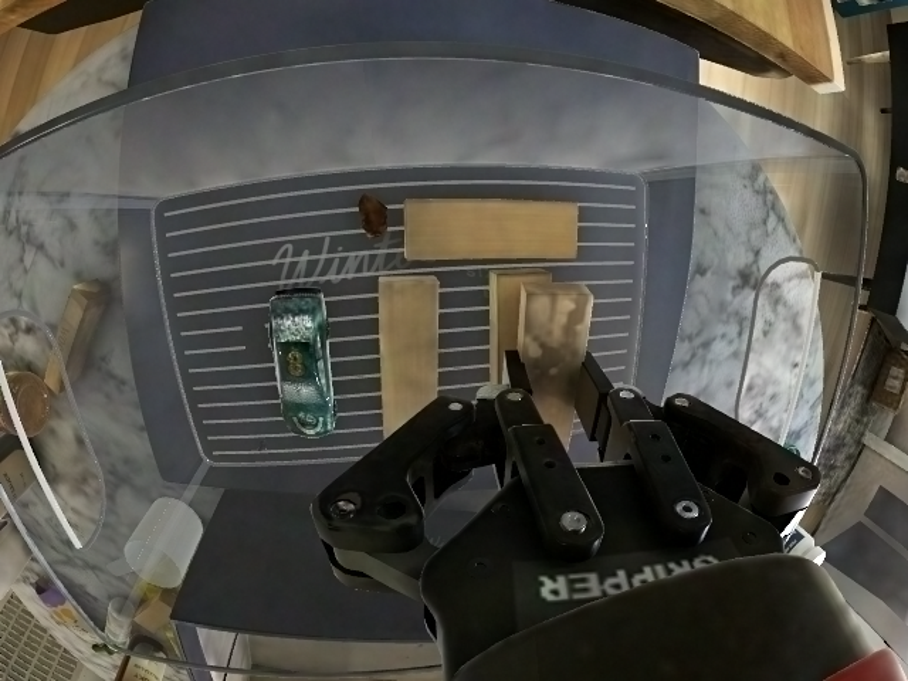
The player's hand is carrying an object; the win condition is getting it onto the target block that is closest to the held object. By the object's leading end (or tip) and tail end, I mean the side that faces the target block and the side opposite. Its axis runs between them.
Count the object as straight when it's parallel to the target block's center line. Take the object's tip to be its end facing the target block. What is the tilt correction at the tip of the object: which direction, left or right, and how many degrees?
Left, 10°

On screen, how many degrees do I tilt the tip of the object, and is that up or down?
8°, down

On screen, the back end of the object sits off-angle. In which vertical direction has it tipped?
Down

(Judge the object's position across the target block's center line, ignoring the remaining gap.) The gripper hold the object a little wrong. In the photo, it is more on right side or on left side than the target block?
Right side

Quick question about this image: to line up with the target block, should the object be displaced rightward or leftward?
It should be displaced leftward.
